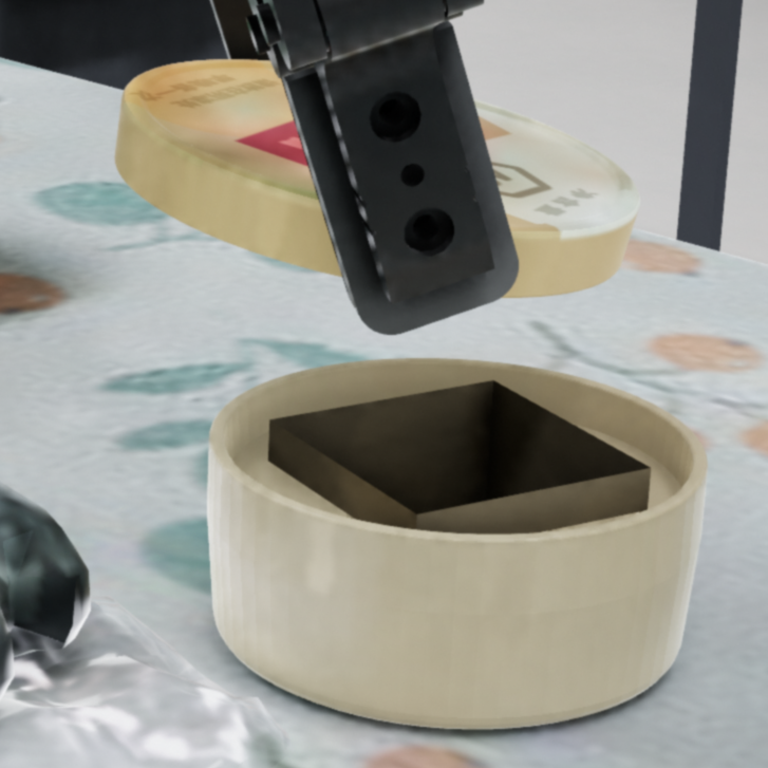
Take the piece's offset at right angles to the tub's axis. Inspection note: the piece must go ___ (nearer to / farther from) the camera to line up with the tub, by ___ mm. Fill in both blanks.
Nearer to, 28.2 mm

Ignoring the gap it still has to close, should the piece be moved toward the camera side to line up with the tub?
Yes

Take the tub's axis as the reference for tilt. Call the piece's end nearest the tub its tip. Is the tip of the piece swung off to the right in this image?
No.

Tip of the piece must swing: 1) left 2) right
2

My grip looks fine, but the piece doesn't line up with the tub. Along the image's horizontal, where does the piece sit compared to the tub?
To the left of it.

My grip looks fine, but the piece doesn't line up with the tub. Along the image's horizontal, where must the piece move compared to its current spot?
To the right of it.

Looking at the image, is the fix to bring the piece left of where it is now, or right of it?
The fix is to bring it right.
